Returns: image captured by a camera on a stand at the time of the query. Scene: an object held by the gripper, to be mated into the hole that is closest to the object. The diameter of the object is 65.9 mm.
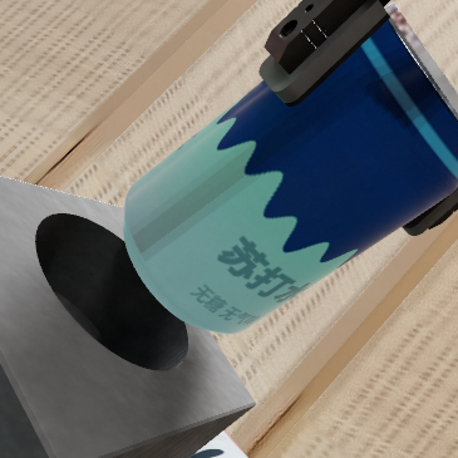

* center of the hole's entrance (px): [118, 288]
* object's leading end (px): [178, 265]
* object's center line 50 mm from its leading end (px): [284, 188]
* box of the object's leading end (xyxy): [120, 203, 229, 331]
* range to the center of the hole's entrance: 23.4 cm
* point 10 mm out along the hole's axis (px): [138, 271]
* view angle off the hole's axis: 64.1°
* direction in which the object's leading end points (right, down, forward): [-0.79, 0.55, 0.28]
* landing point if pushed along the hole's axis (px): [143, 295]
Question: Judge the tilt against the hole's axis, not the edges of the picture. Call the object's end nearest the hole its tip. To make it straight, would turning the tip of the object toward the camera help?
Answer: Yes
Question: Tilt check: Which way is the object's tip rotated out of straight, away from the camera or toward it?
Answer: The tip is rotated 8.0° away from the camera.
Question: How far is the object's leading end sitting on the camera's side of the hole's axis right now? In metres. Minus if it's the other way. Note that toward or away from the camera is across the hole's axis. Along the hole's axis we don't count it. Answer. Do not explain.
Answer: -0.012
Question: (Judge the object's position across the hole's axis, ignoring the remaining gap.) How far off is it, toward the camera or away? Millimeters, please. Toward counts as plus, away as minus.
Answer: -12 mm
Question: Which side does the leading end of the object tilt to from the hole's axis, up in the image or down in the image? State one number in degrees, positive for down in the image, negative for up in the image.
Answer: -4.1
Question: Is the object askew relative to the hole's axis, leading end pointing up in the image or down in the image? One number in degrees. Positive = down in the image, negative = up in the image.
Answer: -4.1
